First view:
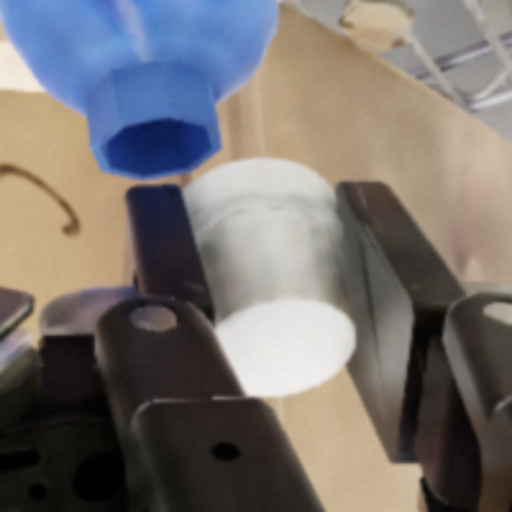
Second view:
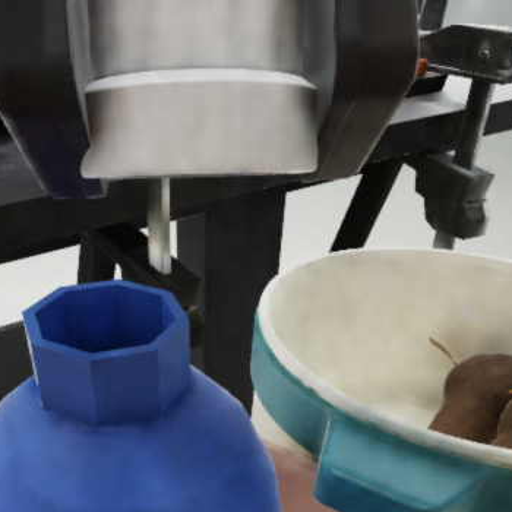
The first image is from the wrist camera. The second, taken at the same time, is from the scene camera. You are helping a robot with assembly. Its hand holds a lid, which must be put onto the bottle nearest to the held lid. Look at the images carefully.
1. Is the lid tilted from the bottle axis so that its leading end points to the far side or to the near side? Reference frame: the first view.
far side
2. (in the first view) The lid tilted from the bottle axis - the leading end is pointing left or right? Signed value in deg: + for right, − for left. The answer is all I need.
-2
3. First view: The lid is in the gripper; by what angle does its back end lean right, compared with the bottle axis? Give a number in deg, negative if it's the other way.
2
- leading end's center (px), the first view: (248, 221)
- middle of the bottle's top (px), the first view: (157, 148)
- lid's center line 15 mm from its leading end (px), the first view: (267, 303)
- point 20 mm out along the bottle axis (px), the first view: (172, 273)
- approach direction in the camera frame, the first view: [-0.06, -0.88, 0.47]
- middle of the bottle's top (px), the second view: (105, 314)
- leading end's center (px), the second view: (198, 175)
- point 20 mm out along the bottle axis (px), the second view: (83, 116)
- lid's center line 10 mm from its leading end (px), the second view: (195, 57)
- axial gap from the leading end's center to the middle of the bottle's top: 14 mm
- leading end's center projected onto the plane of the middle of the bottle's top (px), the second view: (198, 302)
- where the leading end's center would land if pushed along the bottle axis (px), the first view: (234, 134)
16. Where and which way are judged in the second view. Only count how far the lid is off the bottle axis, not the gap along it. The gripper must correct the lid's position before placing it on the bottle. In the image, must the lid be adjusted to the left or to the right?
To the left
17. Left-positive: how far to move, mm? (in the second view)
11 mm
